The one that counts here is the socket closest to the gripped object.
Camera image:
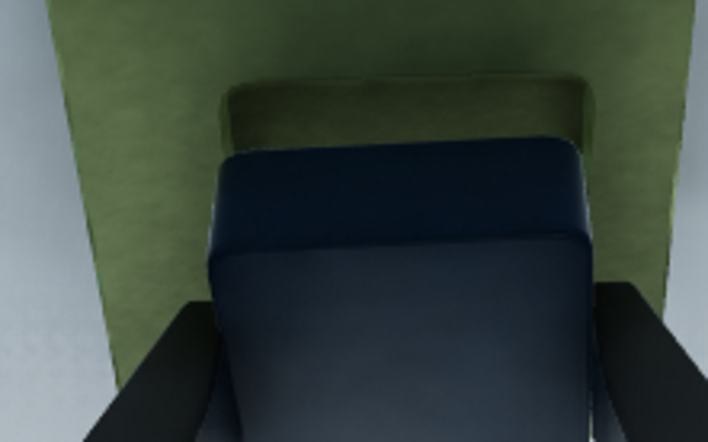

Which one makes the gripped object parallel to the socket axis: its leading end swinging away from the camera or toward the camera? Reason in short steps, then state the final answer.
If it were straight, the gripped object would be seen about 43° from end-on
It's seen about 46° from end-on
Its tail end leans 46 - 43 = 3° away from the camera, so its leading end points toward the camera
=> Away
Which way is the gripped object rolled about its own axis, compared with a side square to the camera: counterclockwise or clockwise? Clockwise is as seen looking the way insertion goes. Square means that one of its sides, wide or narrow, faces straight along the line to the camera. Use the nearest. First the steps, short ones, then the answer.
Across its leading end, its midline runs from (235, 276) to (581, 259)
Square to the camera, that would run from (234, 269) to (580, 265)
So it's rolled about 3° counterclockwise
=> Counterclockwise
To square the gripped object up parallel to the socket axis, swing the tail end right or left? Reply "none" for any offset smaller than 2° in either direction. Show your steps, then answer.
Leading end at (408, 267)
10 mm back along its center line: (408, 350)
If it were straight, that would be at (410, 345)
The difference has a component of 2.0 px left
At about 11.46 px/mm, that's 2.0 / 11.46 = 0.2 mm
Its tail end leans asin(0.2 / 10) = 1° that way, so its leading end points right
=> none
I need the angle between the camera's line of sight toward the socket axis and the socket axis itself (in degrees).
41
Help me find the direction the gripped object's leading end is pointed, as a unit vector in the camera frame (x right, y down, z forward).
[-0.02, -0.66, 0.75]
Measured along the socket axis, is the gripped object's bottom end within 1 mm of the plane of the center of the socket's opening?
No
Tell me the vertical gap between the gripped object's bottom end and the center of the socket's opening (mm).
6.1
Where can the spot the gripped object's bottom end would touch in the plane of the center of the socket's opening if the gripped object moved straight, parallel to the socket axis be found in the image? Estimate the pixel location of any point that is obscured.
(406, 224)
